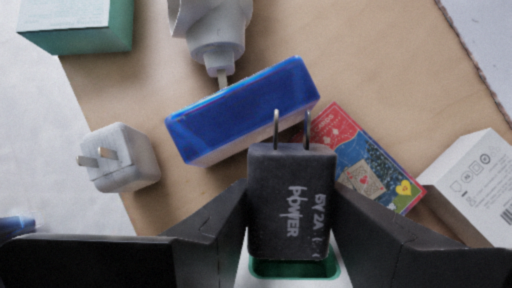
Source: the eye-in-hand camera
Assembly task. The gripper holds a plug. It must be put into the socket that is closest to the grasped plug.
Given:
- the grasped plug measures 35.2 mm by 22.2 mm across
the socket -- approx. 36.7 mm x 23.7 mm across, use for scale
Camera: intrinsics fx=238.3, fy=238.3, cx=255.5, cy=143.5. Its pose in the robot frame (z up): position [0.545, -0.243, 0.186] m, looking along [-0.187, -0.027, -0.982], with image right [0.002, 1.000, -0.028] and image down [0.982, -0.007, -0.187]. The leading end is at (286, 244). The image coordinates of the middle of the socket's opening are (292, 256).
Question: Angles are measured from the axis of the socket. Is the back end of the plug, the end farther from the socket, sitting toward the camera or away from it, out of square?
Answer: Away from it
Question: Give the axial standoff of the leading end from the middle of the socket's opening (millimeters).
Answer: 5
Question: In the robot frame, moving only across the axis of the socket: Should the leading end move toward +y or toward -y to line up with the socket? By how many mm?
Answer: 3 mm +y
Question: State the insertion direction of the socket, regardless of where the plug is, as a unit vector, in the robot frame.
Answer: [0.87, 0.00, -0.49]
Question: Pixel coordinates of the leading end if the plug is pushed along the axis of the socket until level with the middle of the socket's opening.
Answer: (285, 253)
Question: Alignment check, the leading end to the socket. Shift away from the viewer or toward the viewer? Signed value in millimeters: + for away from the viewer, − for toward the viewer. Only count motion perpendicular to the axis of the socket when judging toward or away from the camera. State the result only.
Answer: -1
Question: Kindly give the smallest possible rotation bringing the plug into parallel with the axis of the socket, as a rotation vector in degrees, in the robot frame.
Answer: [1, 5, 1]
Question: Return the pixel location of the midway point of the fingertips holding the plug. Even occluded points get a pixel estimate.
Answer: (283, 190)
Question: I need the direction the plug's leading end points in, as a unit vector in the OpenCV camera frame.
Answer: [-0.01, 0.97, 0.22]
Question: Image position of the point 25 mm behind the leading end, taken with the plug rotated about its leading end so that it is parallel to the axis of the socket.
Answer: (287, 196)
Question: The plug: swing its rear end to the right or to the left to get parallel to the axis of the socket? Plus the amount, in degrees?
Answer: 0.5° left
